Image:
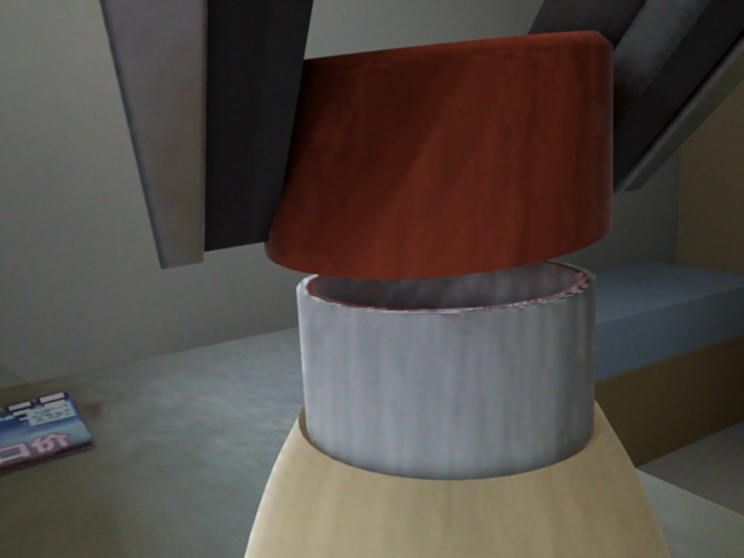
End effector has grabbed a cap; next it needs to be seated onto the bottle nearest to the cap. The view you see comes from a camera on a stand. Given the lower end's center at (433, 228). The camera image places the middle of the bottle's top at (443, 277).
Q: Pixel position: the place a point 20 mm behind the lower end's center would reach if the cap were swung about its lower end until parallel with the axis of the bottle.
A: (428, 52)

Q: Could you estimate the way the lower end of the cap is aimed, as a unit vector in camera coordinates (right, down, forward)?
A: [0.10, 0.95, 0.29]

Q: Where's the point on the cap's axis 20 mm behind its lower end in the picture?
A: (420, 51)

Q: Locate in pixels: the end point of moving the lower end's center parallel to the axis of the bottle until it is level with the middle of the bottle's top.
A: (435, 280)

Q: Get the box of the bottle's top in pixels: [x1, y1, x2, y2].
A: [295, 254, 594, 313]

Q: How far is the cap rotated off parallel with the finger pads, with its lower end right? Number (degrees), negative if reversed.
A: 1

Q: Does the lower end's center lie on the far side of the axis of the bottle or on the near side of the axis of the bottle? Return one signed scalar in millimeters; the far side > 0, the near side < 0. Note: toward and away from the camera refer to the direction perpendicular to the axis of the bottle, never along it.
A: -2

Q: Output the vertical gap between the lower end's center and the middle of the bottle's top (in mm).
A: 6 mm

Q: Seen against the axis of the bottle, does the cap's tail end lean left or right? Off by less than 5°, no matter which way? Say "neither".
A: neither

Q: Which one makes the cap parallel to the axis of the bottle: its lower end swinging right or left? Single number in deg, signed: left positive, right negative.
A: 2

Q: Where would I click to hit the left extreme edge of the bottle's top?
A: (298, 281)

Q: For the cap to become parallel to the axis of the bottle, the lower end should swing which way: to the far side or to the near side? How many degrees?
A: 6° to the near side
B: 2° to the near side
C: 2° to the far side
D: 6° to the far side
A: A

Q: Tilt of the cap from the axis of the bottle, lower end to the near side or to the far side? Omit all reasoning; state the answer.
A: far side

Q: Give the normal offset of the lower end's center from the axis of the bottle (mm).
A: 2 mm
